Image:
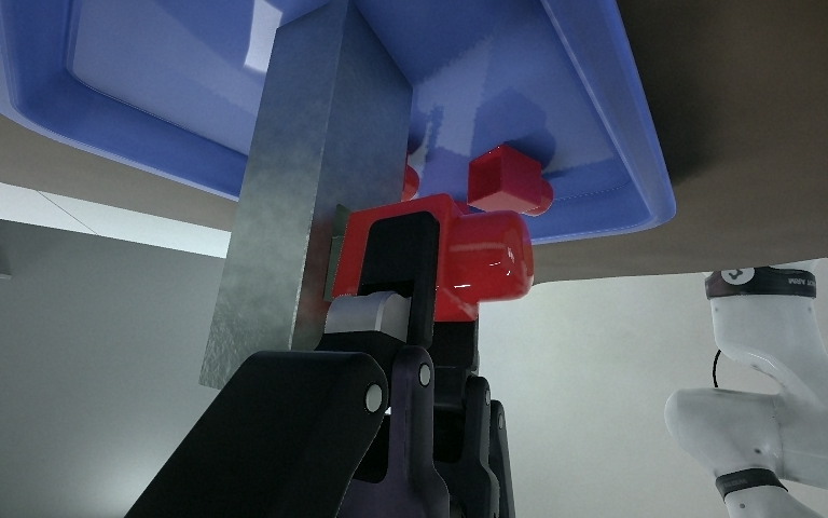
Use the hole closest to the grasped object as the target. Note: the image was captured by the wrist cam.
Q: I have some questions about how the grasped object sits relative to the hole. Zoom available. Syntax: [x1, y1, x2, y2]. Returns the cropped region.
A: [270, 130, 610, 470]
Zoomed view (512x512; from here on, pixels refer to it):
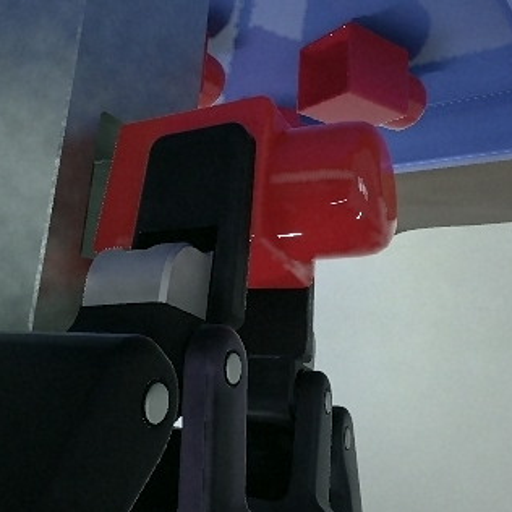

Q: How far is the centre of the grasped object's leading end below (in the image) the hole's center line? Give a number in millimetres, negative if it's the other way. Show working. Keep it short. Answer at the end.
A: Leading end at (148, 210), hole at (135, 198)
Gap along the axis ≈ 3.5 mm
Pushed straight in, it lands at (136, 210)
Its miss has a component of 12.8 px down in the image
Scale that way ≈ 4.04 px/mm
Offset = 12.8 / 4.04 = 3.2 mm
Answer: 3.2

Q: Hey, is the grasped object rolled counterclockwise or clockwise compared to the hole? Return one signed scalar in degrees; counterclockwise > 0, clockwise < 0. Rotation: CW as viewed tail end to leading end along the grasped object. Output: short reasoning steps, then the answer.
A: Across its leading end, its midline runs from (136, 273) to (158, 154)
Matched to the hole, that would run from (143, 275) to (152, 150)
So it's rolled about 10° clockwise
Answer: -10

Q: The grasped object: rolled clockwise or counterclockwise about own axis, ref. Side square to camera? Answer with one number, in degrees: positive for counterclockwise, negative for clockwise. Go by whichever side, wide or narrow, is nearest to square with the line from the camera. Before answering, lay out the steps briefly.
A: Across its leading end, its midline runs from (136, 273) to (158, 154)
Square to the camera, that would run from (154, 274) to (141, 146)
So it's rolled about 26° clockwise
Answer: -26

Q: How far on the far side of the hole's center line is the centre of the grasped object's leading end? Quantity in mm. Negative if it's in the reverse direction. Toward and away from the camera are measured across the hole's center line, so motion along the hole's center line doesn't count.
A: 0.1

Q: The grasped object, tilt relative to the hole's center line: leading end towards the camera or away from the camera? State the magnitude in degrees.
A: away, 1°

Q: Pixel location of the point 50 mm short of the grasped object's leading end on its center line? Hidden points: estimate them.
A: (352, 189)

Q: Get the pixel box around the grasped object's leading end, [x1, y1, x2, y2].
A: [90, 122, 190, 290]

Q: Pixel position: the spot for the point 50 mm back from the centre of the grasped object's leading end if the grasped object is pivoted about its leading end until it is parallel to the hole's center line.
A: (354, 208)
